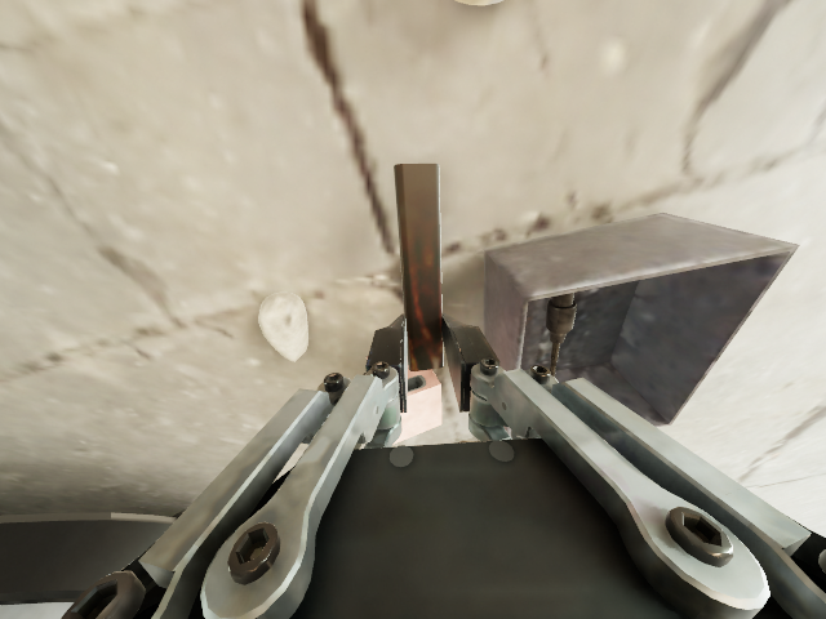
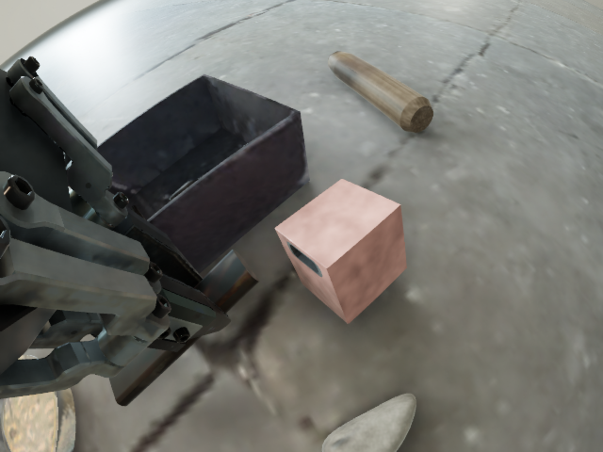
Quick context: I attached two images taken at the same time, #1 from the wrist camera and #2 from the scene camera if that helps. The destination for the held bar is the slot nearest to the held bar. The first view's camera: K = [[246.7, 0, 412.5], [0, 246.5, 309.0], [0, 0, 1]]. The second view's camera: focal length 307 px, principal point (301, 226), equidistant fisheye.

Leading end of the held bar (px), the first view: (425, 366)
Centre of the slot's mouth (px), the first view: (407, 385)
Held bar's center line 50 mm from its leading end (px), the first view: (421, 279)
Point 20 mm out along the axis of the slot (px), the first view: (404, 363)
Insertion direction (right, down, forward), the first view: [0.07, 0.83, 0.56]
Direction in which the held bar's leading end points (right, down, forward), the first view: [0.06, 0.95, 0.32]
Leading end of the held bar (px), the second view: (245, 264)
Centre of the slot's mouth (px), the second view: (303, 258)
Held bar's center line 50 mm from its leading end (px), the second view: (172, 336)
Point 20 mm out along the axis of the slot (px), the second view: (268, 286)
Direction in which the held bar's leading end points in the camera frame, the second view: [0.72, -0.69, 0.06]
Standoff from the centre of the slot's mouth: 21.8 mm
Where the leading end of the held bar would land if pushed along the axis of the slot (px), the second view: (284, 235)
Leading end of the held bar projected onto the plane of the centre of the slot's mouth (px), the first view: (427, 391)
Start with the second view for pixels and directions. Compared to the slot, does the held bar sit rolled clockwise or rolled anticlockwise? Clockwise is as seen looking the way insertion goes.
Clockwise
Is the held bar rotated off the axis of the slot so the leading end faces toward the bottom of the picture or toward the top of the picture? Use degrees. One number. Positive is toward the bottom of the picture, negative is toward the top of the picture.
-6
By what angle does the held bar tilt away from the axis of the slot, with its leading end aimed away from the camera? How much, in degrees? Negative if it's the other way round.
-14
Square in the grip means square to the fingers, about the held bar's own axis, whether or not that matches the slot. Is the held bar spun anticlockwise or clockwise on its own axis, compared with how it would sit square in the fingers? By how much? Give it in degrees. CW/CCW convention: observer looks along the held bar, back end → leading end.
Anticlockwise, 8°
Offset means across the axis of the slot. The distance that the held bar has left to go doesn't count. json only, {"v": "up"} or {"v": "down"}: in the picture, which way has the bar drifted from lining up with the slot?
{"v": "up"}
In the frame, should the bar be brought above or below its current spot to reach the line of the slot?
Below
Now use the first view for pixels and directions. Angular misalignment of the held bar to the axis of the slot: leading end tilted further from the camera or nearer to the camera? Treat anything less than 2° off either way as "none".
Nearer
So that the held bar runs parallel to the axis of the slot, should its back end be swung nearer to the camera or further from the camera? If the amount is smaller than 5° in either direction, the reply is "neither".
Nearer
